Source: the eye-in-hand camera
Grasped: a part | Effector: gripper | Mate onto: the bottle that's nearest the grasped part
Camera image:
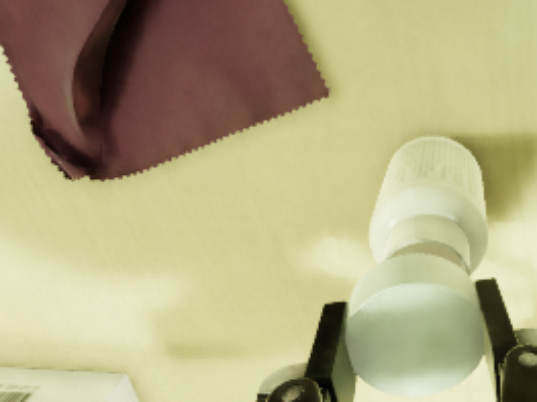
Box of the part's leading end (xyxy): [349, 253, 479, 360]
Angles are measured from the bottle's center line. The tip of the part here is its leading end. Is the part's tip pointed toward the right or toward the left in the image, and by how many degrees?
Toward the left, 5°
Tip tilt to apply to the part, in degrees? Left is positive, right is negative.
-5°
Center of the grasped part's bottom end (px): (415, 310)
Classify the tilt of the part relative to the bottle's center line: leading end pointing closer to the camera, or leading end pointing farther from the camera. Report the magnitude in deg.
Farther, 7 degrees
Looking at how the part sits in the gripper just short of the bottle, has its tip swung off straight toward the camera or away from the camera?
Its tip has swung 7° away from the camera.
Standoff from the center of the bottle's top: 18.7 mm
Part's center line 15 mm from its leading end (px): (417, 338)
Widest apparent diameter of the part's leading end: 131 px
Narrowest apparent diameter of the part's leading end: 107 px
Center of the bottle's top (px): (425, 277)
